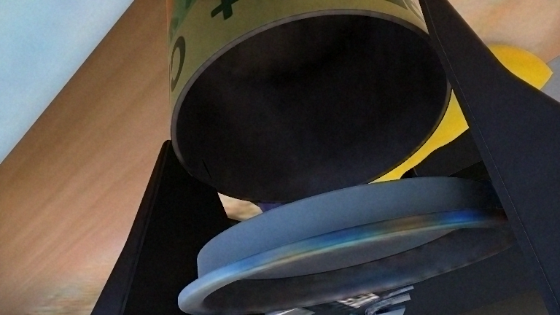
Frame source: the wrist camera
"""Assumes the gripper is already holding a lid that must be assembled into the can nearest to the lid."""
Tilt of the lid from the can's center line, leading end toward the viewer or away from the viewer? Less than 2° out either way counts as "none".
Toward

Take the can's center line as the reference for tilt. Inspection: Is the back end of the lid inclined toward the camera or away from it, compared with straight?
The back end is inclined 12° away from the camera.

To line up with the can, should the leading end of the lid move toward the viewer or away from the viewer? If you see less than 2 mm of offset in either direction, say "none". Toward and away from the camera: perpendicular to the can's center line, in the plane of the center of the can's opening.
Toward

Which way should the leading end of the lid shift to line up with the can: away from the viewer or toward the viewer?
Toward
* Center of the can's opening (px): (313, 129)
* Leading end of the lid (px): (341, 236)
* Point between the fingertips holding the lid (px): (294, 90)
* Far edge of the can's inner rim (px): (331, 194)
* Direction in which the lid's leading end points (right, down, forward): [-0.19, -0.89, 0.41]
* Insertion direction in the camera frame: [-0.17, -0.79, 0.59]
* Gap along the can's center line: 26.1 mm
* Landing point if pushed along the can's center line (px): (314, 138)
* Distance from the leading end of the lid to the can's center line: 3.5 mm
